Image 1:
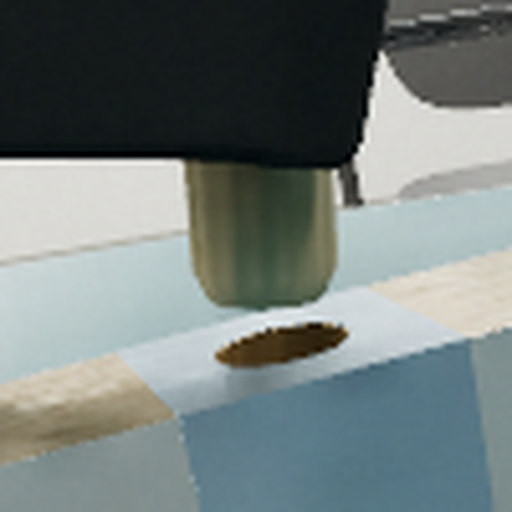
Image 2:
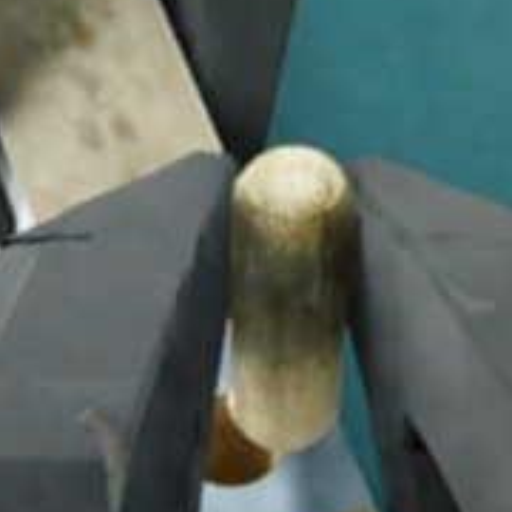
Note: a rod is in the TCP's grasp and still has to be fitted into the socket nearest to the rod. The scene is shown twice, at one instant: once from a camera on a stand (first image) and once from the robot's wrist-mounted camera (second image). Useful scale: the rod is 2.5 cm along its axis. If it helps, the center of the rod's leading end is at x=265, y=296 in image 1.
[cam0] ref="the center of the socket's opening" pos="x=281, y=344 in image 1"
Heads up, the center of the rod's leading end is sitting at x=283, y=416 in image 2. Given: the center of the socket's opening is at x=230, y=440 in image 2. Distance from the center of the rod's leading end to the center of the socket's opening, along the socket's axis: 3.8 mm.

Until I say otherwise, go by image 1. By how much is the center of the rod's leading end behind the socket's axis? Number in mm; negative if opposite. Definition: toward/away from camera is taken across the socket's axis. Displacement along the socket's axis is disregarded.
-3.8

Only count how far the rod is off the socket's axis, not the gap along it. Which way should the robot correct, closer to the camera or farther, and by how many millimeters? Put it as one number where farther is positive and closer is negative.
+3.8 mm

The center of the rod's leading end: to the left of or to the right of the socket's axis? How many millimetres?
Left, 0.4 mm

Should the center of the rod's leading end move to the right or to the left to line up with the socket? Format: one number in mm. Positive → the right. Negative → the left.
0.4

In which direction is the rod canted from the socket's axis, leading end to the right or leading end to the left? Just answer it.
Left

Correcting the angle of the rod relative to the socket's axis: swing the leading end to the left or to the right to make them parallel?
Right

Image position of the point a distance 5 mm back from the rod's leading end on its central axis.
x=261, y=204

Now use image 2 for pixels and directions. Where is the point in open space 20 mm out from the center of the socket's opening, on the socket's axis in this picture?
x=232, y=295

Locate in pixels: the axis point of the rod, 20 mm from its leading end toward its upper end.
x=291, y=231

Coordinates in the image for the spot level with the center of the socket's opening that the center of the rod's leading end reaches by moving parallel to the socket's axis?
x=282, y=442

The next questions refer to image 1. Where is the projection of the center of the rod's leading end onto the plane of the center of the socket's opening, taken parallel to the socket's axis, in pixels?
x=278, y=363

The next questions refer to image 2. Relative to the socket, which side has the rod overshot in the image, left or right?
Right

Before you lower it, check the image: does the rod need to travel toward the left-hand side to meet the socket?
Yes

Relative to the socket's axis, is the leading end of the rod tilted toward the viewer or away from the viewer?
Toward

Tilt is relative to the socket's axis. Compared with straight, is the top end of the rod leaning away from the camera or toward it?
Away
